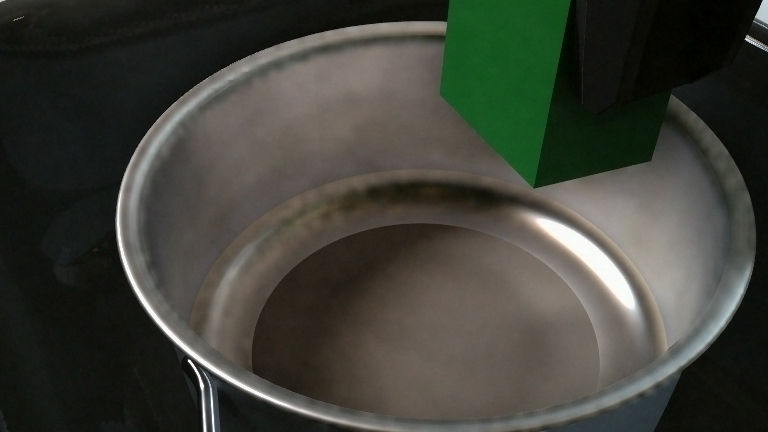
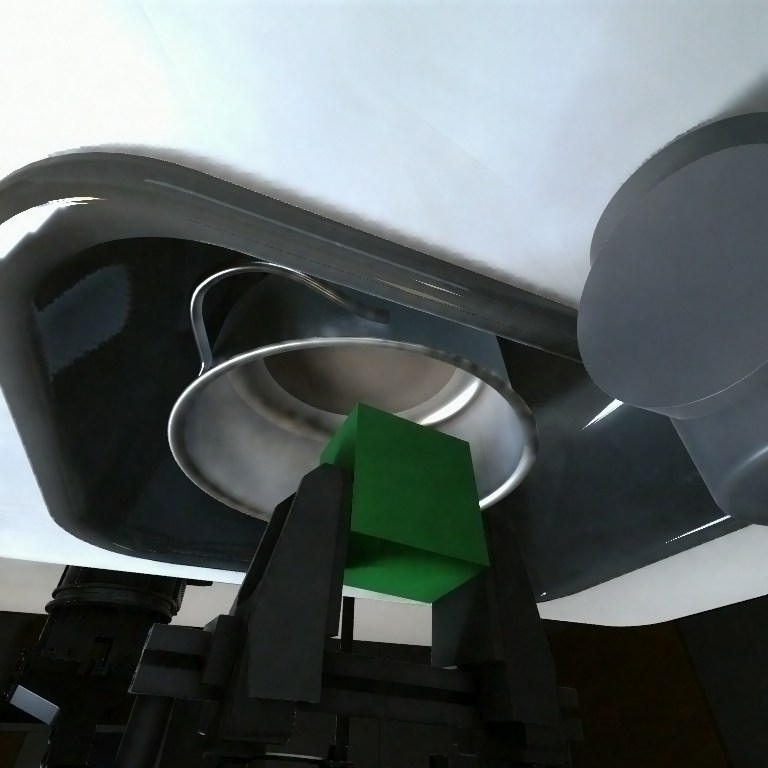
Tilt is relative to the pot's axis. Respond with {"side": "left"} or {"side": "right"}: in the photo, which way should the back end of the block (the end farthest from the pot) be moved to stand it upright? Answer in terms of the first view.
{"side": "left"}

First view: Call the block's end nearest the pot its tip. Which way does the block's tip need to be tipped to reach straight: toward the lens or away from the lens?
Away from the lens, by 5°.

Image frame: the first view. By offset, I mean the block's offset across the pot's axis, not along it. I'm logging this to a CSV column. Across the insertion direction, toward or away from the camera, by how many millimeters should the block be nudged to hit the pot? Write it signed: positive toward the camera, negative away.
11

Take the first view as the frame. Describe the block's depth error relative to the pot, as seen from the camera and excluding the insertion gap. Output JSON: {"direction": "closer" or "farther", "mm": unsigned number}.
{"direction": "farther", "mm": 11}

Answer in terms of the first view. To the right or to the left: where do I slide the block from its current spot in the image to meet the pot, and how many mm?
To the left, 21 mm
